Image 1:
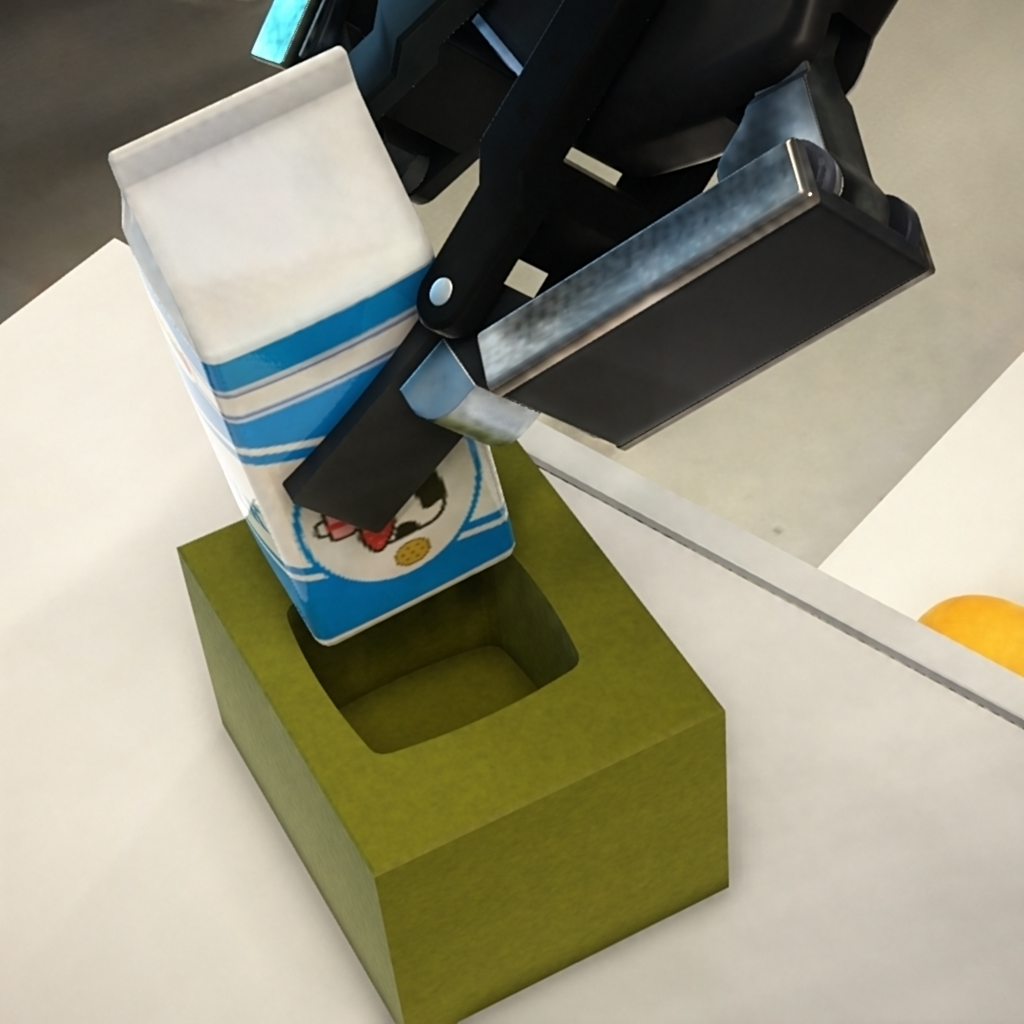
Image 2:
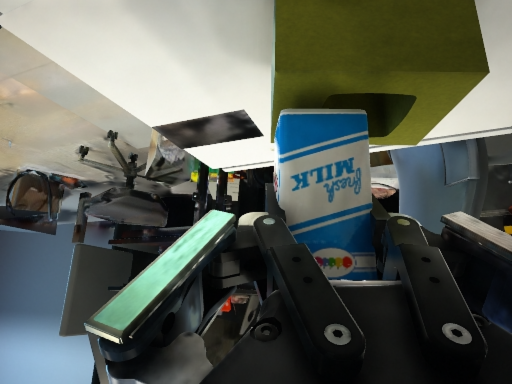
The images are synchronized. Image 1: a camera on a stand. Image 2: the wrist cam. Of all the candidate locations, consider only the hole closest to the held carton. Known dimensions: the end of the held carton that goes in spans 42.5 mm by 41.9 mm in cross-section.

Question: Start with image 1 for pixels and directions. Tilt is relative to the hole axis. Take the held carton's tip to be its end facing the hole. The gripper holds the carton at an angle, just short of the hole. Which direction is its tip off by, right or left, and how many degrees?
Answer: Right, 6 degrees
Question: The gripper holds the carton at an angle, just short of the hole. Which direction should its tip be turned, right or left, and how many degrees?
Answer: Left, 6 degrees
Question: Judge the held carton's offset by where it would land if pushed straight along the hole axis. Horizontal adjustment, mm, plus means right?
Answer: 6.1 mm
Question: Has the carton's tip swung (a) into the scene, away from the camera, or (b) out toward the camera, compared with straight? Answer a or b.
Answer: a
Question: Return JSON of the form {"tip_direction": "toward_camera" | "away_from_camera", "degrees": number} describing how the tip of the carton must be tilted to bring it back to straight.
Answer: {"tip_direction": "toward_camera", "degrees": 4}
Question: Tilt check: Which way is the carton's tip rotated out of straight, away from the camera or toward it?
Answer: The tip is rotated 4° away from the camera.
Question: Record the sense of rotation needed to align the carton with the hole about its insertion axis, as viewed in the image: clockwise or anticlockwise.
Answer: anticlockwise
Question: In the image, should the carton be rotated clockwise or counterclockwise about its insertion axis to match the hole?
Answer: counterclockwise
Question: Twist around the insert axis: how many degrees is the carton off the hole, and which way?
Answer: 2°, clockwise
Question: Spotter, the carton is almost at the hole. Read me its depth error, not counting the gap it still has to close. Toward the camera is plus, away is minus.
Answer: -22.0 mm
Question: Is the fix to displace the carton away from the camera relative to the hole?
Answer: No
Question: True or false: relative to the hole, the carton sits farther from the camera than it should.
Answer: True
